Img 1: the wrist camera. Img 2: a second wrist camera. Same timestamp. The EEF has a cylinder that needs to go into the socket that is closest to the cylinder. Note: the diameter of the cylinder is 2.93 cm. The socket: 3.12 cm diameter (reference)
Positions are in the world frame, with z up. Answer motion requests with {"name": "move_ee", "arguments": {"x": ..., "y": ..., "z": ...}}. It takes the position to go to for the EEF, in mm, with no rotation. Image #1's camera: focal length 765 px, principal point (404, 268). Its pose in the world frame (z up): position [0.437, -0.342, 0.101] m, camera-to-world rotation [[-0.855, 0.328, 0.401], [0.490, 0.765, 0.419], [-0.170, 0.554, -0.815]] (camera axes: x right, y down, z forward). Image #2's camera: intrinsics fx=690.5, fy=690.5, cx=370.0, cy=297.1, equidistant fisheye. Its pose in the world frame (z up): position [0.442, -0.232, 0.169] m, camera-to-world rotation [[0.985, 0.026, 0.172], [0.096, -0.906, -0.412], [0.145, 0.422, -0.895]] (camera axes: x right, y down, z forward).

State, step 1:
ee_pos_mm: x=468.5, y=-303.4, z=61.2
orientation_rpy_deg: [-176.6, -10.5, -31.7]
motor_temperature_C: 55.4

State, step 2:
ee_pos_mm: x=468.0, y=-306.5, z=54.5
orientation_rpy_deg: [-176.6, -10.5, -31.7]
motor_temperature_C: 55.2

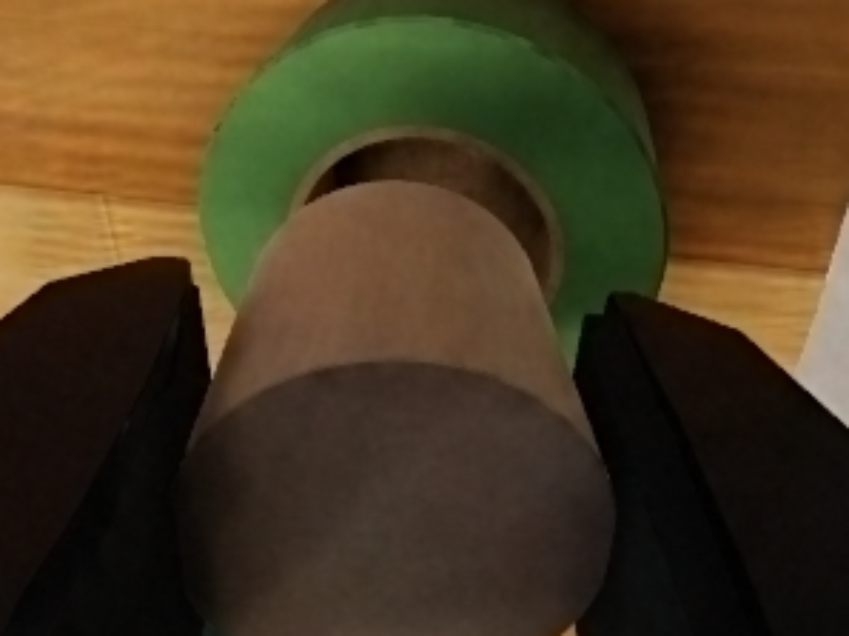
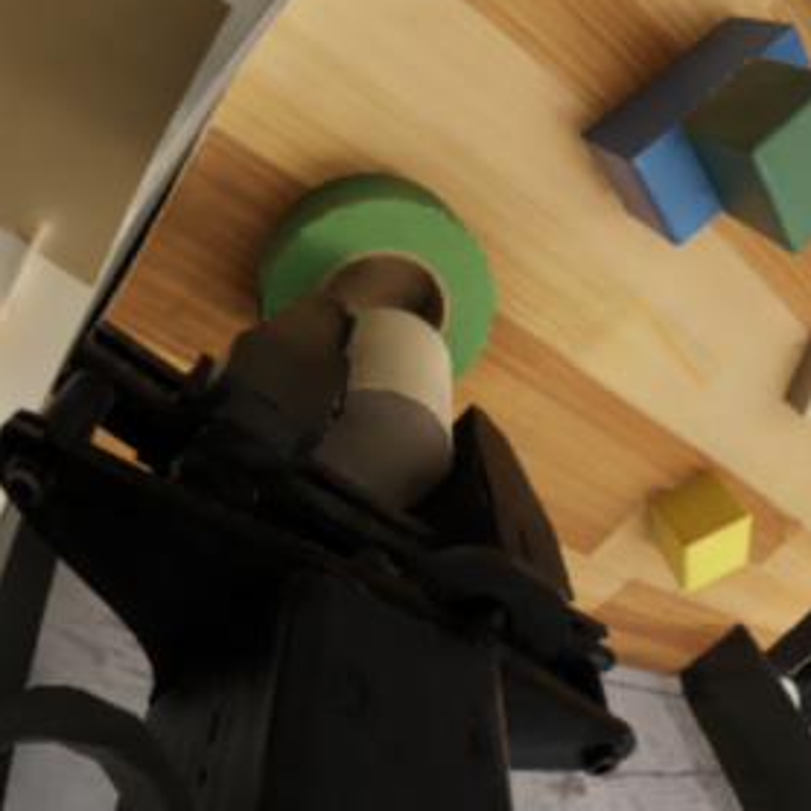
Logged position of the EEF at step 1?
x=468.5, y=-303.4, z=61.2

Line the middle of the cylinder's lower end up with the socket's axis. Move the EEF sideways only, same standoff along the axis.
{"name": "move_ee", "arguments": {"x": 469.9, "y": -302.8, "z": 54.5}}
